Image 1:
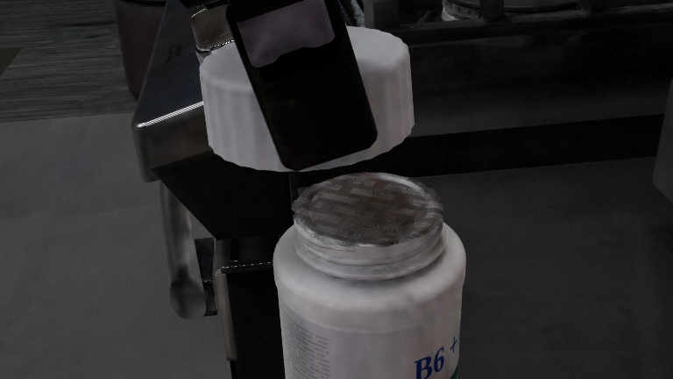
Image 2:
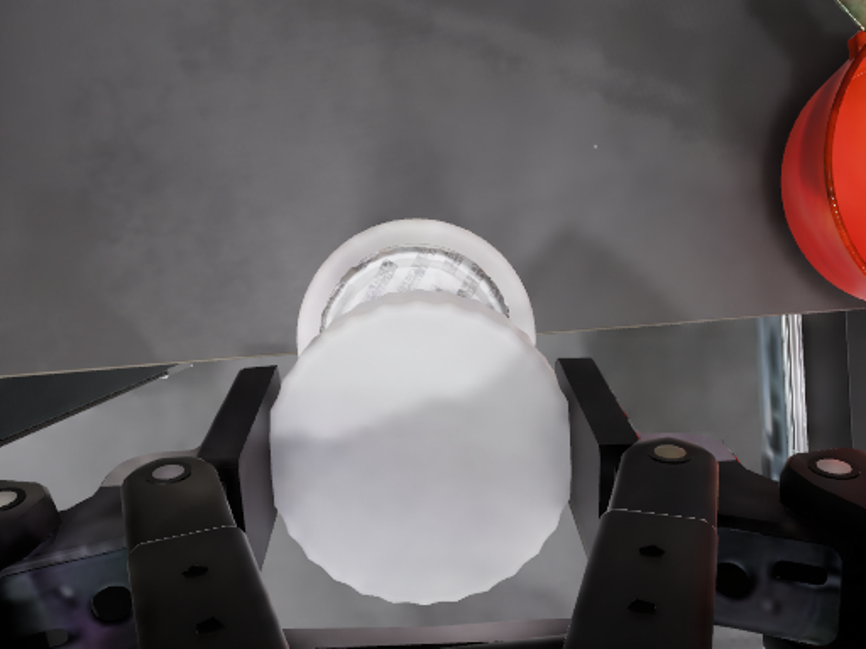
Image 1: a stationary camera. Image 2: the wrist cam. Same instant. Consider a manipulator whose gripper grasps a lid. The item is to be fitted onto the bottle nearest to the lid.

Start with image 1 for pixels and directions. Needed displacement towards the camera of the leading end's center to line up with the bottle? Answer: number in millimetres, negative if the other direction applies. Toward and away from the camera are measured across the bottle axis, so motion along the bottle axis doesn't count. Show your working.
Leading end at (311, 127), bottle at (367, 205)
Gap along the axis ≈ 23.4 mm
Pushed straight on, it lands at (315, 209)
Its miss has a component of 2.6 px nearer to the camera
Scale that way ≈ 1.84 px/mm
Offset = 2.6 / 1.84 = 1.4 mm
So: -1.4

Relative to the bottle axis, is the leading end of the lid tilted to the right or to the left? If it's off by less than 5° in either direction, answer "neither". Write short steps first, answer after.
Leading end at (311, 127)
10 mm back along its center line: (307, 89)
If it were straight, that would be at (309, 89)
The difference has a component of 2.0 px to the left
At about 4.09 px/mm, that's 2.0 / 4.09 = 0.5 mm
Its tail end leans asin(0.5 / 10) = 3° that way, so its leading end points to the right
So: neither

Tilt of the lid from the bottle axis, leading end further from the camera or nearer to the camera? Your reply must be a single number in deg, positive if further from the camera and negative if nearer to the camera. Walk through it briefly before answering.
If it were straight, the lid would be seen about 67° from end-on
It's seen about 68° from end-on
Its tail end leans 68 - 67 = 1° further from the camera, so its leading end points nearer to the camera
So: -1

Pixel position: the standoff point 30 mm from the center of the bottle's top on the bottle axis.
(366, 99)

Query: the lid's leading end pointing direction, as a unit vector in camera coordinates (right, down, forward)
[0.08, 0.89, 0.45]

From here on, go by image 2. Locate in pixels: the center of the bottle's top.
(416, 344)

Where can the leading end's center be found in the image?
(422, 430)

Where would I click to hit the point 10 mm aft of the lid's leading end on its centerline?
(421, 443)

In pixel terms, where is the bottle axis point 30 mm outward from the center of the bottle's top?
(417, 357)

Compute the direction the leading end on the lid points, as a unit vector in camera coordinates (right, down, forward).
[0.00, -0.10, 1.00]

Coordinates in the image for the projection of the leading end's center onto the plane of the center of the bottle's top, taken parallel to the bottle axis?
(421, 412)

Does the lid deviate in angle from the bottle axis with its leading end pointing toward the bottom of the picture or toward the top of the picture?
up

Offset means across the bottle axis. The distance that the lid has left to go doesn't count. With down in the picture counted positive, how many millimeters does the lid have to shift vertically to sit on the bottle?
-13.9 mm

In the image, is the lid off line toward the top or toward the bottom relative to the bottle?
Toward the bottom

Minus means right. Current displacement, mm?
-0.9 mm
